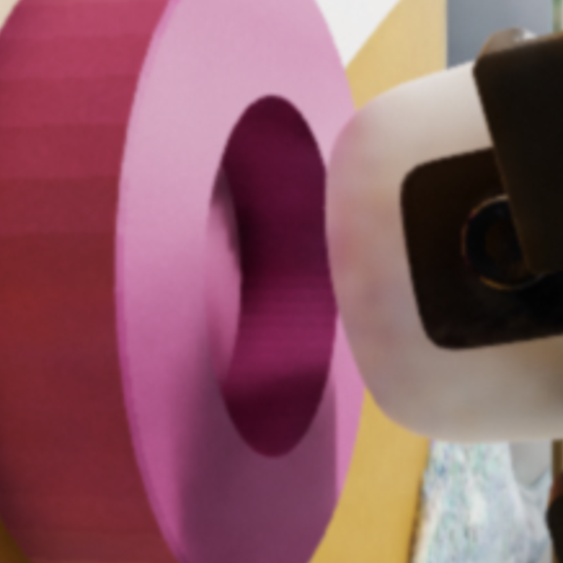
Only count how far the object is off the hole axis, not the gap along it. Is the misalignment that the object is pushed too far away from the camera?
No
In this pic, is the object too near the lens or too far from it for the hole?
Too near
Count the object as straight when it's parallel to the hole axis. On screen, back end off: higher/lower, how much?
Higher, 10°
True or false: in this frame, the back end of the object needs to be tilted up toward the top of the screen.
False
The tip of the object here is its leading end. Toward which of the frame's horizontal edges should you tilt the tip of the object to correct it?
Toward the top edge
